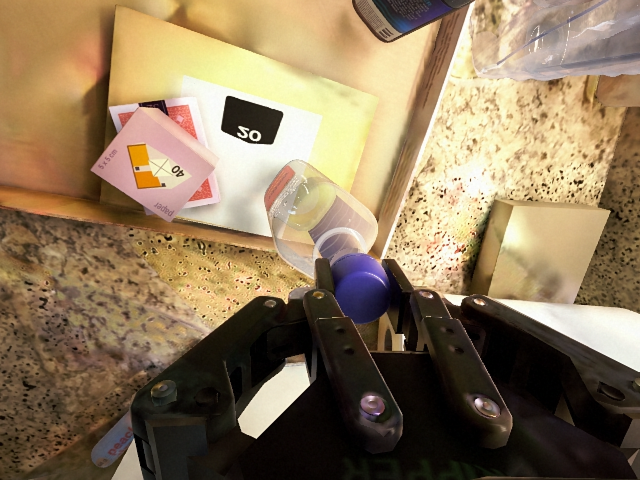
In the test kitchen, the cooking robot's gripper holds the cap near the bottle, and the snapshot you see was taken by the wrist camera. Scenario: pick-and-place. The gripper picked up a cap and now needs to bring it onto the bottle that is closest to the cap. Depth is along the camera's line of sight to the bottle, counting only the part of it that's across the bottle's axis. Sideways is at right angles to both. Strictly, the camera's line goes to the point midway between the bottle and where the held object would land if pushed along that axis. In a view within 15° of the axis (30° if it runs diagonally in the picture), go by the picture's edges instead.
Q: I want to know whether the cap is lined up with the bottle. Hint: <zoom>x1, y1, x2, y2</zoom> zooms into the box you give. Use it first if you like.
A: <zoom>300, 230, 400, 330</zoom>
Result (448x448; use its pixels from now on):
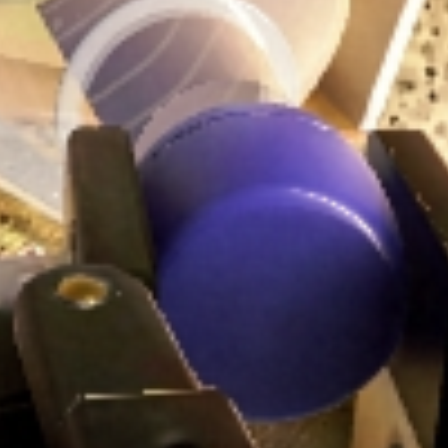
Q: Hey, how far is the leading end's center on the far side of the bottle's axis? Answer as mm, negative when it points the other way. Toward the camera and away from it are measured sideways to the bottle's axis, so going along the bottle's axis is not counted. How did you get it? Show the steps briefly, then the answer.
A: Leading end at [245, 211], bottle at [221, 167]
Gap along the axis ≈ 8.4 mm
Pushed straight on, it lands at [223, 179]
Its miss has a component of 11.9 px away from the camera
Scale that way ≈ 7.08 px/mm
Offset = 11.9 / 7.08 = 1.7 mm
So: 1.7
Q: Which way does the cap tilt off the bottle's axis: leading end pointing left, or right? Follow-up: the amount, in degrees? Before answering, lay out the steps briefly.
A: Leading end at [245, 211]
20 mm back along its center line: [273, 305]
If it were straight, that would be at [306, 300]
The difference has a component of 30.5 px left
At about 9.68 px/mm, that's 30.5 / 9.68 = 3.2 mm
Its tail end leans asin(3.2 / 20) = 9° that way, so its leading end points right
So: 9° right
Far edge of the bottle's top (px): [266, 233]
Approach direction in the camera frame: [-0.22, -0.36, 0.91]
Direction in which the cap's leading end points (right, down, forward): [-0.04, -0.38, 0.93]
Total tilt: 10°
